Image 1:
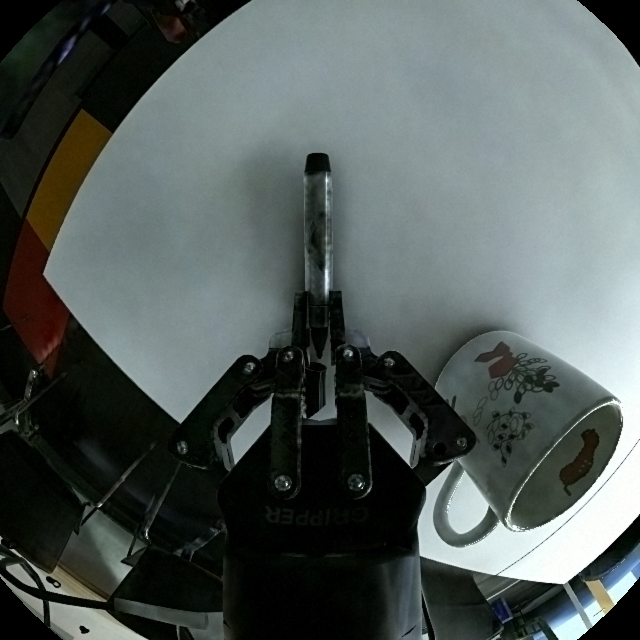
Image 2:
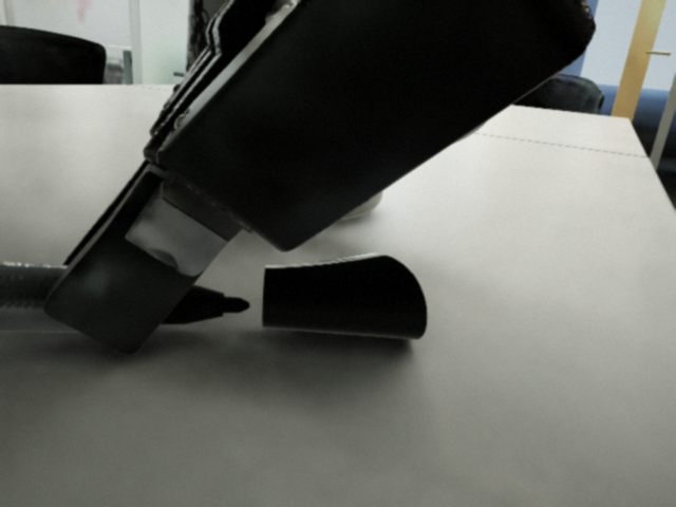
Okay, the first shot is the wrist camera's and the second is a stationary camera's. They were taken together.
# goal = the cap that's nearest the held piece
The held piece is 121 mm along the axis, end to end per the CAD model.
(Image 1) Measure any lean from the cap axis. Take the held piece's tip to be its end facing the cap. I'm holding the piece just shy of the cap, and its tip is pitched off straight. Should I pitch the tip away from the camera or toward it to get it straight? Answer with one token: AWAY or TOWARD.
TOWARD
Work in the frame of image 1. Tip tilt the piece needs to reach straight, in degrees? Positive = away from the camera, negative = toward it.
-7°
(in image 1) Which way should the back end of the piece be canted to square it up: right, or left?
It should be canted right.
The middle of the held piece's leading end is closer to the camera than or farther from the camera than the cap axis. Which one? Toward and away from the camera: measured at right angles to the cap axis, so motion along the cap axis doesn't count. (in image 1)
farther
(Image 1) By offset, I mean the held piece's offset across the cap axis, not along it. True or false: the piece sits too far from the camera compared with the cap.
True
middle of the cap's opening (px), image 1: [314, 366]
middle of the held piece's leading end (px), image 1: [319, 359]
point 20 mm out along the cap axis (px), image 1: [320, 335]
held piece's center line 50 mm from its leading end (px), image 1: [318, 279]
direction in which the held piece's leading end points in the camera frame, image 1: [0.01, 0.95, 0.32]
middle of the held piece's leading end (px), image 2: [250, 305]
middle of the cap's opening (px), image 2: [264, 296]
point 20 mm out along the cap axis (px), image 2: [182, 293]
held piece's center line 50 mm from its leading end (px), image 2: [28, 297]
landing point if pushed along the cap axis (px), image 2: [264, 305]
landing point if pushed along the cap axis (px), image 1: [318, 364]
